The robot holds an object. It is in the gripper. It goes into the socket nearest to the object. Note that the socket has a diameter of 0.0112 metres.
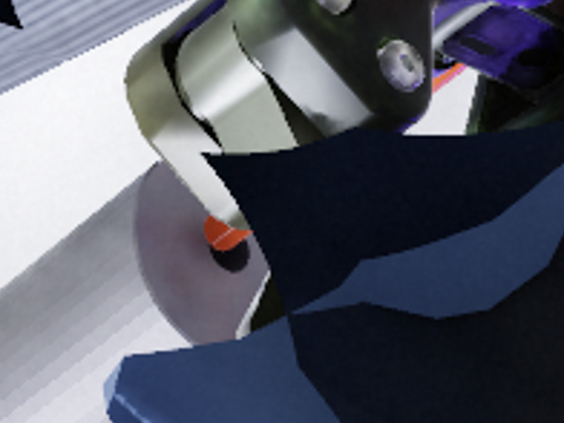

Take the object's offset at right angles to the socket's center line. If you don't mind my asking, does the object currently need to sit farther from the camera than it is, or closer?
farther

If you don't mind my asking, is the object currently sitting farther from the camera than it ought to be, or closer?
closer

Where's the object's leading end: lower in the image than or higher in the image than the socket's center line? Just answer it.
higher

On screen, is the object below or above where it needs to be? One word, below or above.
above

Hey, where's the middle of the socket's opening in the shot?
(229, 247)

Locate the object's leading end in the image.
(219, 232)

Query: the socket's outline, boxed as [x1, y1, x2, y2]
[208, 222, 249, 272]

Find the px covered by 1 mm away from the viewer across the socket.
3.4

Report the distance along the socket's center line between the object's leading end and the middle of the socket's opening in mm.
1 mm

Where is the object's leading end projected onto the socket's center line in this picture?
(233, 243)

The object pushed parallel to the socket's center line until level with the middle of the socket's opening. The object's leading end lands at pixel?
(214, 235)
